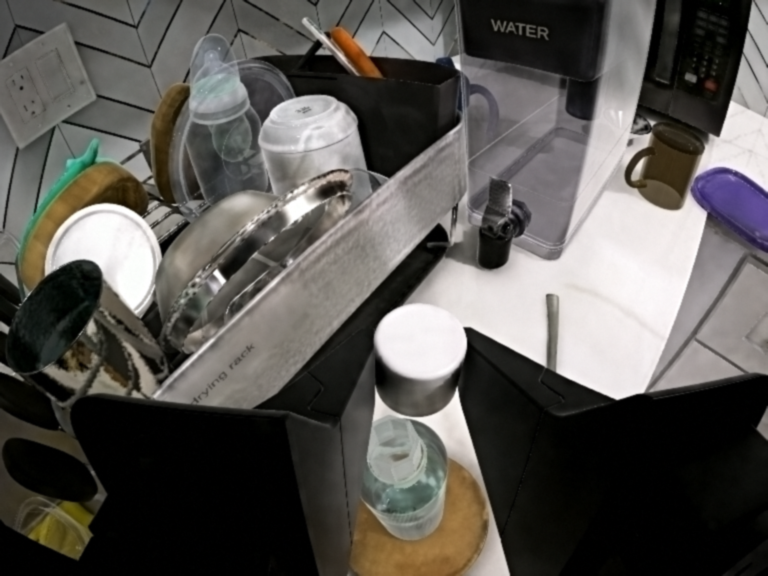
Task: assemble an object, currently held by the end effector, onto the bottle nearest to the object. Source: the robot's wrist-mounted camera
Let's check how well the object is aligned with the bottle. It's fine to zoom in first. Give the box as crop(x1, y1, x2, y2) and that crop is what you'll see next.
crop(320, 320, 510, 510)
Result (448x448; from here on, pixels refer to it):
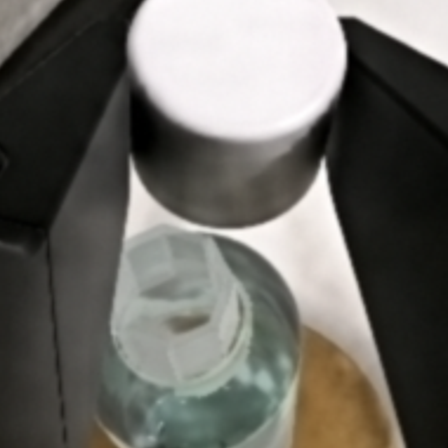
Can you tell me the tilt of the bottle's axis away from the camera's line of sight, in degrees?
20 deg
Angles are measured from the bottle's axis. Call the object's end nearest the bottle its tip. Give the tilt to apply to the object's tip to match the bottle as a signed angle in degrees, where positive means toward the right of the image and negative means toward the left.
+6°
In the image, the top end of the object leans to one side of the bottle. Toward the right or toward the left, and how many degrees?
Toward the right, 6°
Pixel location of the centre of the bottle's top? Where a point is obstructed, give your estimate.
(165, 285)
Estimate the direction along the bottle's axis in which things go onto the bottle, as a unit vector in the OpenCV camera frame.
[0.11, 0.66, 0.74]
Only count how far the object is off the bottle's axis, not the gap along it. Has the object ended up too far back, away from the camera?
Yes
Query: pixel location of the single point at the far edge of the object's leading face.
(209, 64)
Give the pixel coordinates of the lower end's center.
(226, 143)
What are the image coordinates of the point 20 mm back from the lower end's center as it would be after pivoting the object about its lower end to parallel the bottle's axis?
(217, 50)
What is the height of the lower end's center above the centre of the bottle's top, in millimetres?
16 mm
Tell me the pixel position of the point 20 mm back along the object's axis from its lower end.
(237, 47)
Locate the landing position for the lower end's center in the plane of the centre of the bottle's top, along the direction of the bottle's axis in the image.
(232, 198)
